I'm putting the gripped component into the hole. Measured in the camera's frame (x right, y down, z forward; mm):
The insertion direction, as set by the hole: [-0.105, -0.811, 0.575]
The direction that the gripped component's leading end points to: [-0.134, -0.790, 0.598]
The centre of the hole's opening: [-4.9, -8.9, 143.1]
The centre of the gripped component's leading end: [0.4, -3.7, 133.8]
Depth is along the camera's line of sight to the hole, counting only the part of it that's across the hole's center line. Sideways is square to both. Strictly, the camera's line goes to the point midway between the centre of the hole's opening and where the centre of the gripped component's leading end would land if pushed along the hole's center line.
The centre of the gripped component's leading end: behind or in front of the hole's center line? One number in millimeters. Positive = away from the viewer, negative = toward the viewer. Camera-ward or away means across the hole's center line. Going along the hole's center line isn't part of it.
-4.3
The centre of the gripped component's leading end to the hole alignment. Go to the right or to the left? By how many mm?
4.5 mm left
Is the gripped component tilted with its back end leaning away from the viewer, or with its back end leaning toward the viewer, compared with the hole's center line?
Toward
